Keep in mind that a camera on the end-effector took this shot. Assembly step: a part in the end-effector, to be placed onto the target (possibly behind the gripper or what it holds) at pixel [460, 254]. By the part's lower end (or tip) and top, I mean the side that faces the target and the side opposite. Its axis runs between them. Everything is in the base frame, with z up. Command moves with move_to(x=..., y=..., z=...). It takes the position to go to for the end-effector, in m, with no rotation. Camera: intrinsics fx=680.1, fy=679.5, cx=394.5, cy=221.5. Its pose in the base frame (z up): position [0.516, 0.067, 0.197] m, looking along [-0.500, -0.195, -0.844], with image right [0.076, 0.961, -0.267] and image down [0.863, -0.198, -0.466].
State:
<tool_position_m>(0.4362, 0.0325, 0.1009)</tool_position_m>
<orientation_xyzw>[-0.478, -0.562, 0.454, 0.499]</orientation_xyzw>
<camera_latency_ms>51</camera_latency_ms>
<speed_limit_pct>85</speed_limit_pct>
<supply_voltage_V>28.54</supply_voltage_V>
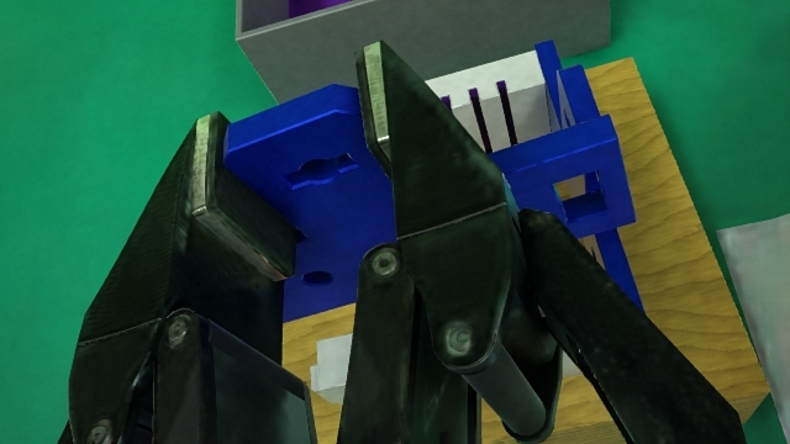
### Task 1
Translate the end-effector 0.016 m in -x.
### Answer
move_to(x=0.4202, y=0.0325, z=0.1009)
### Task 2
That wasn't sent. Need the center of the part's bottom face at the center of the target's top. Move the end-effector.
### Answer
move_to(x=0.4045, y=0.0348, z=0.0442)
